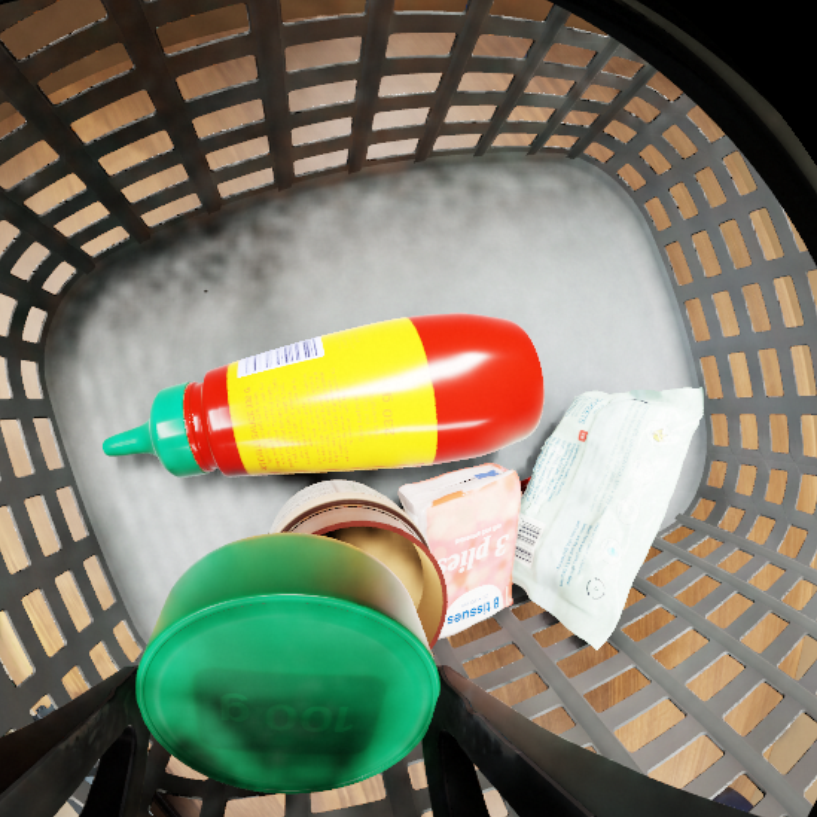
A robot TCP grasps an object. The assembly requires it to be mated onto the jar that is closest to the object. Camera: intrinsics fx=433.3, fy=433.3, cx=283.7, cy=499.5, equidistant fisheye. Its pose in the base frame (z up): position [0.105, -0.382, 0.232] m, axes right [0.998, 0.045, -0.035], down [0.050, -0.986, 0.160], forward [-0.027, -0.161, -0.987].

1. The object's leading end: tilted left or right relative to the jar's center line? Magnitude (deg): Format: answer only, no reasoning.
Right, 1°
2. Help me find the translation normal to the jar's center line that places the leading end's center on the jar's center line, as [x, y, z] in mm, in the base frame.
[20.6, 0.6, 0.0]
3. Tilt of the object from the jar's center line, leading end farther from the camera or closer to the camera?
Closer
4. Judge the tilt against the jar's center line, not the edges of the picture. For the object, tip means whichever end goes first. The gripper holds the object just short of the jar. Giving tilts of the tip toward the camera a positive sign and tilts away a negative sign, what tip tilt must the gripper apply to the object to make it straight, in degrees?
-12°
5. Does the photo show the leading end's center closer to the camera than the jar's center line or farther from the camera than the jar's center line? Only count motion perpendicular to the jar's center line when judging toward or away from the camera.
Closer
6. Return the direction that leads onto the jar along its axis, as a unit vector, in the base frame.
[0.00, 0.00, -1.00]
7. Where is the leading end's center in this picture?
[288, 649]
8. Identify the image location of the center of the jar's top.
[357, 613]
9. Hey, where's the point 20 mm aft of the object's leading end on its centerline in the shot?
[287, 706]
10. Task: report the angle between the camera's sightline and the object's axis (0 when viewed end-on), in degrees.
41°
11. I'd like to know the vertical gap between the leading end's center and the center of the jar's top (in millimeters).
24 mm
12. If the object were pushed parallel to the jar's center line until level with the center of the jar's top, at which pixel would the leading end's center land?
[290, 612]
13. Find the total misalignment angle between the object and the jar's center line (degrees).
12°
